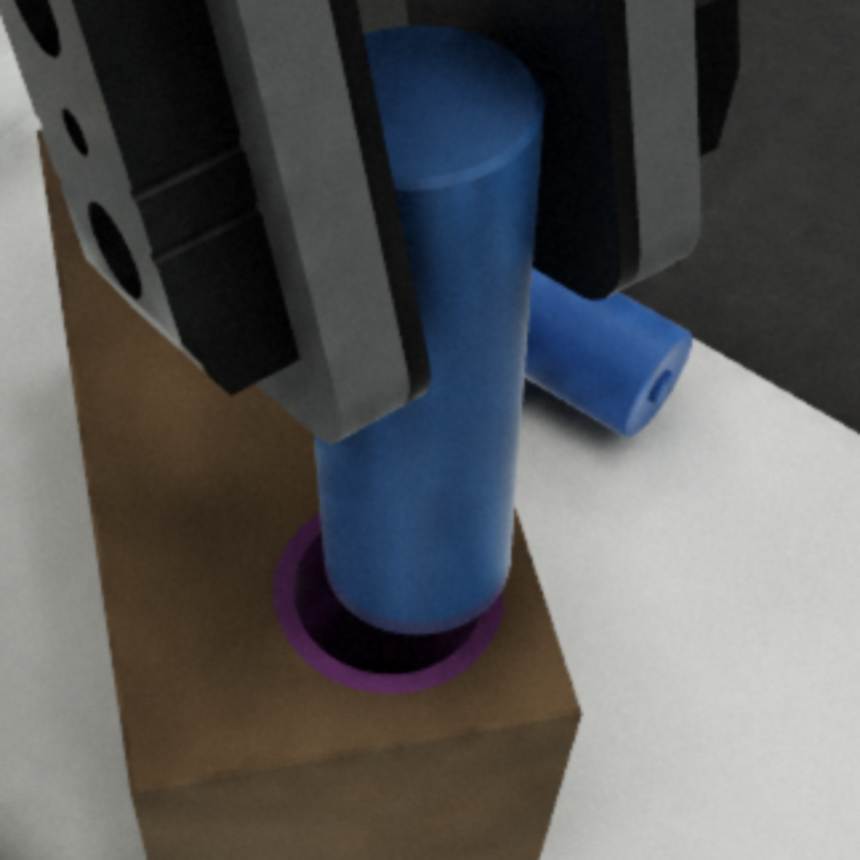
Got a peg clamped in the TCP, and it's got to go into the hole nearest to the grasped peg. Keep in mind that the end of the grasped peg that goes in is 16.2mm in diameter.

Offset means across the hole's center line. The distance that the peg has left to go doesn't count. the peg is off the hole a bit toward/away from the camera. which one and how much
away, 0.6 mm

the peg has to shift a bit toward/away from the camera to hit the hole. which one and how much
toward, 0.6 mm

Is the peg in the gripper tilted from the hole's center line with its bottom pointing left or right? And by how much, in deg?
right, 3.1 deg

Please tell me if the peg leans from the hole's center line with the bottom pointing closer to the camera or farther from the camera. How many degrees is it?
closer, 3.6 deg

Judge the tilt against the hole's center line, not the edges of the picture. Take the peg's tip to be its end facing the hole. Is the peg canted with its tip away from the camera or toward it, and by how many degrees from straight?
Tip toward the camera, 3.6°

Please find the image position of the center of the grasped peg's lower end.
x=416, y=560

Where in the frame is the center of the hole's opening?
x=388, y=589

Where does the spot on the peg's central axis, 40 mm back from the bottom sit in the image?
x=413, y=213

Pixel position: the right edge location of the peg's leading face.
x=510, y=564

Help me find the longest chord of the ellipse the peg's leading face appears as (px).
185 px

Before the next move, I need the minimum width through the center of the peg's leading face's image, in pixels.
149 px

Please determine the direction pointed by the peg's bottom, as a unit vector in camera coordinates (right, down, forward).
[0.08, 0.61, 0.78]

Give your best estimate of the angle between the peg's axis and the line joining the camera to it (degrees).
35.7 deg

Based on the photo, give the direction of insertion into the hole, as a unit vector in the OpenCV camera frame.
[0.03, 0.56, 0.83]

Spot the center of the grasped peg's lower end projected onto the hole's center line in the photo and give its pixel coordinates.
x=389, y=564

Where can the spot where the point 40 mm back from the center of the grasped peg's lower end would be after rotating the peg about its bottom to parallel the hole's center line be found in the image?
x=444, y=241

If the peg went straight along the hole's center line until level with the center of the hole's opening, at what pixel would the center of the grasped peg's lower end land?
x=414, y=585
